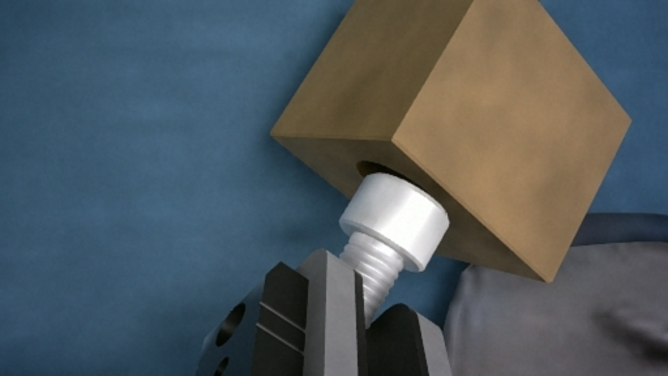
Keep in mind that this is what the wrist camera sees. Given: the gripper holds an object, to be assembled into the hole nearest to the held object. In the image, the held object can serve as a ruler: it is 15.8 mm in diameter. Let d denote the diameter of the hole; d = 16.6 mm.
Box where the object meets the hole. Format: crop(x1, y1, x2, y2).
crop(250, 90, 490, 330)
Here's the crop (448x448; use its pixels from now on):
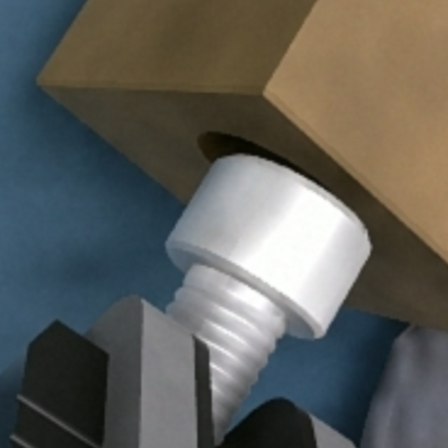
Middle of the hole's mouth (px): [272, 181]
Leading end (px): [296, 198]
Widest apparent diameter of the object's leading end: 180 px
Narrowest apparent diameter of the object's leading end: 49 px
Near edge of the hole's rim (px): [284, 158]
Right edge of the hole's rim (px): [348, 224]
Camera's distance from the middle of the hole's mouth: 12.2 cm
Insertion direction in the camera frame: [0.50, -0.83, 0.23]
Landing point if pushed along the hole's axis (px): [311, 171]
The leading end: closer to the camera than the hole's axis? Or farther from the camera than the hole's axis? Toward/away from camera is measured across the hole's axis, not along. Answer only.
Closer
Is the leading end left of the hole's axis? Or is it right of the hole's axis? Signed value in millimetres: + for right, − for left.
3
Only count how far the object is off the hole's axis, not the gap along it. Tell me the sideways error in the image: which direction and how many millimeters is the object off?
Right, 3 mm
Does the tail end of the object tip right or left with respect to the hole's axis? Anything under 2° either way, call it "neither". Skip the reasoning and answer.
neither
